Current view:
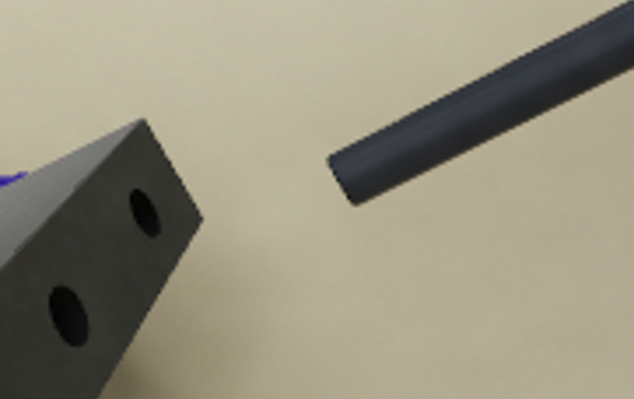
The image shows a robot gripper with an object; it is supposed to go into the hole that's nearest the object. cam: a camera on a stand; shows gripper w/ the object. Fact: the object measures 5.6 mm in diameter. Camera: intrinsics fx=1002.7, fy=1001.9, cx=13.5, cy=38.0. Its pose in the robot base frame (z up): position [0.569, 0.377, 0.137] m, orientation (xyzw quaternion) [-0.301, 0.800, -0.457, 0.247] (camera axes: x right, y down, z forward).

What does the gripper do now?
Swing the object's rear end 4° down in the image and 14° toward the camera, pivoting on its leading end. Shift the object 2.1 mm down in the image and 3.3 mm toward the camera. Then push it straight in.

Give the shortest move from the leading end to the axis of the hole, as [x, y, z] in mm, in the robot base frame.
[-2.0, 3.3, 0.1]

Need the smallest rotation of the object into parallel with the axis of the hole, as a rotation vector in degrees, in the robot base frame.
[-8, 0, -12]

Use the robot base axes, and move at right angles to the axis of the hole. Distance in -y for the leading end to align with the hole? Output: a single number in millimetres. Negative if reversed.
-3.3

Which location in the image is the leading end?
[339, 183]

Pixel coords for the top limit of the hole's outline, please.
[57, 285]

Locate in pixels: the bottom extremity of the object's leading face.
[354, 208]

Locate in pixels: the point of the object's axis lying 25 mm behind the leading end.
[586, 57]

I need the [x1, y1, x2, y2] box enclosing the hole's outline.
[49, 285, 88, 347]

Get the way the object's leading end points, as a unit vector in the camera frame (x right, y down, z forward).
[-0.83, 0.50, 0.24]

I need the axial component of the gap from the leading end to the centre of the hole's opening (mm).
32.6 mm

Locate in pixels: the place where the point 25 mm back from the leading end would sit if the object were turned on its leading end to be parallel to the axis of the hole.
[604, 72]

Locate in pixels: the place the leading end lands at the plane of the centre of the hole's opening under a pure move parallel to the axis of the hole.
[76, 292]

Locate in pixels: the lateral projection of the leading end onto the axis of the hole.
[339, 207]
